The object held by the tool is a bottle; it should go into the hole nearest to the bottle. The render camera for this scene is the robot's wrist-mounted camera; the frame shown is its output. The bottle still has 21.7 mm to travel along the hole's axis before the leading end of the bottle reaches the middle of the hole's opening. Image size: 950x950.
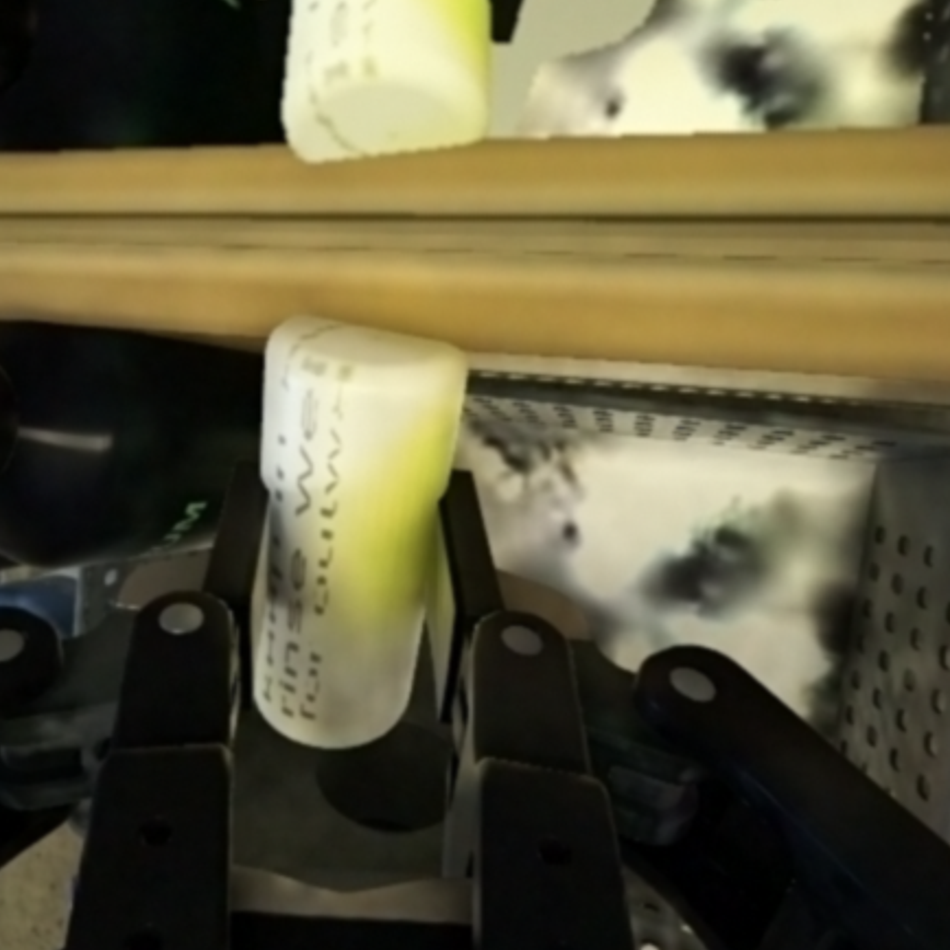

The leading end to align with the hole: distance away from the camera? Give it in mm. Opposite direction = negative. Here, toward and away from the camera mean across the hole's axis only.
3.5

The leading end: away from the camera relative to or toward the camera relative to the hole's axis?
Toward

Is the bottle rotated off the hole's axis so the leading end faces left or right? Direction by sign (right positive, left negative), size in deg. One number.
-1

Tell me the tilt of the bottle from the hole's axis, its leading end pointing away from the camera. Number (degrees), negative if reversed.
6

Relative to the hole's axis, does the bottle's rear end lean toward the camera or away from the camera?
Toward
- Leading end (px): (329, 694)
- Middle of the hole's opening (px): (390, 770)
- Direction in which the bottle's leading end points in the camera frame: [-0.08, 0.87, 0.48]
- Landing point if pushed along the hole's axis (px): (323, 775)
